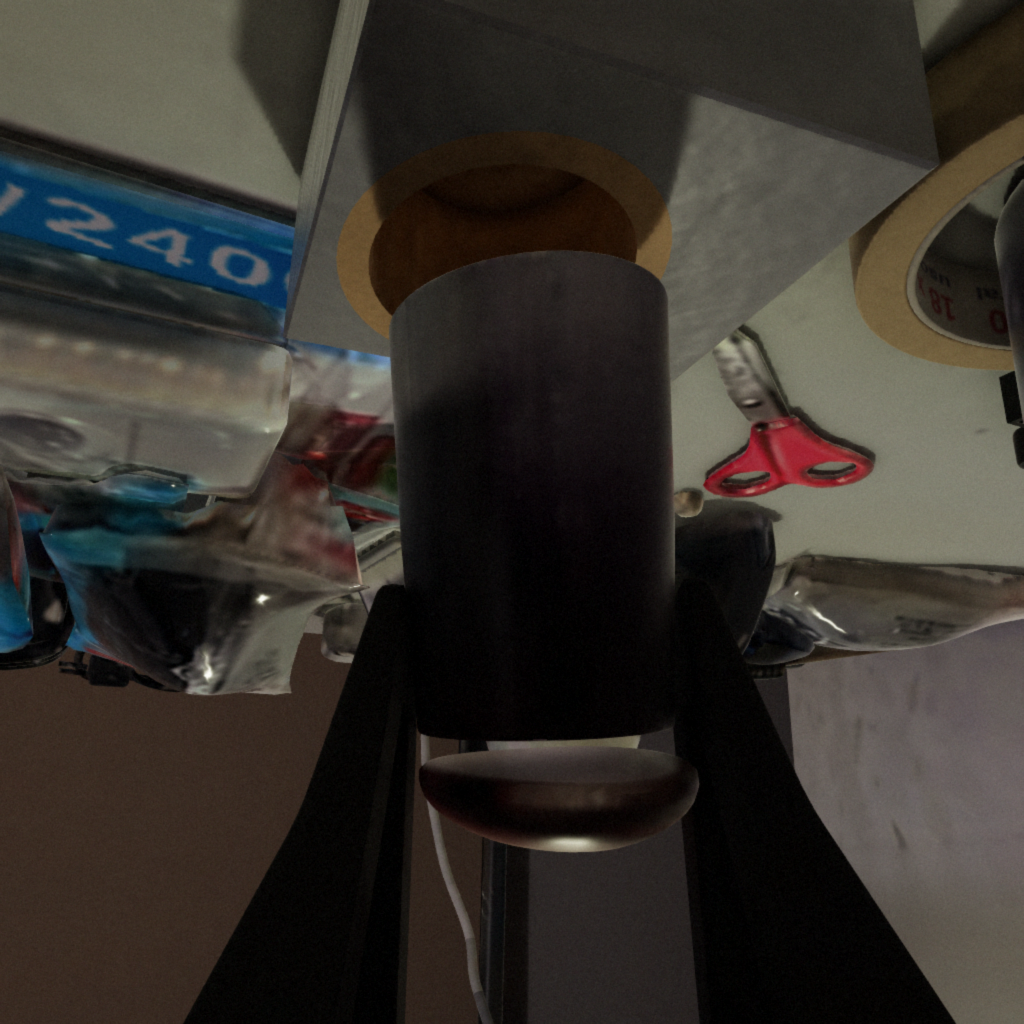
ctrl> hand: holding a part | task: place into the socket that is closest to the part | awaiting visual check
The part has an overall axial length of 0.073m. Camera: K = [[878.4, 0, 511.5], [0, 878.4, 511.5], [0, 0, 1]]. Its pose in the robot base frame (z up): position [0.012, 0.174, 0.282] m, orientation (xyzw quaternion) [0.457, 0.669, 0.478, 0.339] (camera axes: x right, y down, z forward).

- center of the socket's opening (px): (499, 272)
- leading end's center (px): (524, 325)
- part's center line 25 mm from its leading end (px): (531, 489)
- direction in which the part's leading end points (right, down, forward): [-0.04, -0.99, 0.16]
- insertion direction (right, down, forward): [0.02, -0.95, 0.31]
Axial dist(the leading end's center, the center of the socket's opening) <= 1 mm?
no
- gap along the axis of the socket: 12.9 mm
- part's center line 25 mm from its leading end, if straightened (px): (522, 482)
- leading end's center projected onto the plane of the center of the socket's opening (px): (525, 250)
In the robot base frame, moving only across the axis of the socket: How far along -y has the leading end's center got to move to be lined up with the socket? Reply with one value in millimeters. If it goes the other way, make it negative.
1.7
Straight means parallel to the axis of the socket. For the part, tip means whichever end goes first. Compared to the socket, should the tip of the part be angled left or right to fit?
Right.
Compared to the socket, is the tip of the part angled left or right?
Left.
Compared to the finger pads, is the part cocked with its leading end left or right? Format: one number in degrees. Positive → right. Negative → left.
-1
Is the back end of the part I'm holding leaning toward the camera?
No.
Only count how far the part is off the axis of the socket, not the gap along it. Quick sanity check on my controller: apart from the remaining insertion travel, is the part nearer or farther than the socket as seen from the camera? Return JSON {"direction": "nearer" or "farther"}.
{"direction": "nearer"}
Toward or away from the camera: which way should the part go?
Away from the camera
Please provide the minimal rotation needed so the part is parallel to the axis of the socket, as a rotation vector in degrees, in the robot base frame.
[6, -7, 0]
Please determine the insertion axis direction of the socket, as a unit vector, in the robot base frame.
[0.00, 0.00, -1.00]
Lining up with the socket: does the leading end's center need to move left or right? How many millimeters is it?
3.9 mm left
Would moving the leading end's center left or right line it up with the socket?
left
